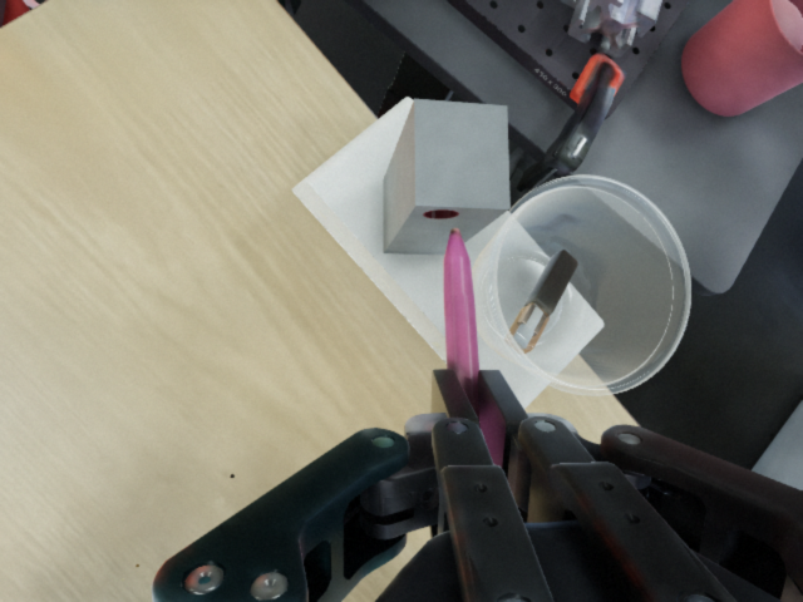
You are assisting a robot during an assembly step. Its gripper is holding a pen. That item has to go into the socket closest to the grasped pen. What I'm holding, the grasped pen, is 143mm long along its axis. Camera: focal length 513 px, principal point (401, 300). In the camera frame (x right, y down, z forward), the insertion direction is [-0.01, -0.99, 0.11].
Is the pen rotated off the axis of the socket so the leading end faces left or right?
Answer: Left
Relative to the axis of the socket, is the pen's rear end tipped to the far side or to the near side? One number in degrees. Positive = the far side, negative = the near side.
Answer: -15
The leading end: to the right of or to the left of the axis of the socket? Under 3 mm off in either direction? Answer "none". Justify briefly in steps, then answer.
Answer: Leading end at (454, 228), socket at (441, 214)
Gap along the axis ≈ 5.7 mm
Pushed straight in, it lands at (454, 214)
Its miss has a component of 13.7 px right
Scale that way ≈ 2.66 px/mm
Offset = 13.7 / 2.66 = 5.2 mm
Final answer: Right
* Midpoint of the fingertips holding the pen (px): (465, 396)
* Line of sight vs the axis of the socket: 74°
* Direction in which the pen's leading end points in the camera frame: [-0.01, -0.93, 0.36]
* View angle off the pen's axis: 61°
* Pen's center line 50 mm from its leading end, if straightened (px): (457, 362)
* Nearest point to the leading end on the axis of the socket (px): (441, 229)
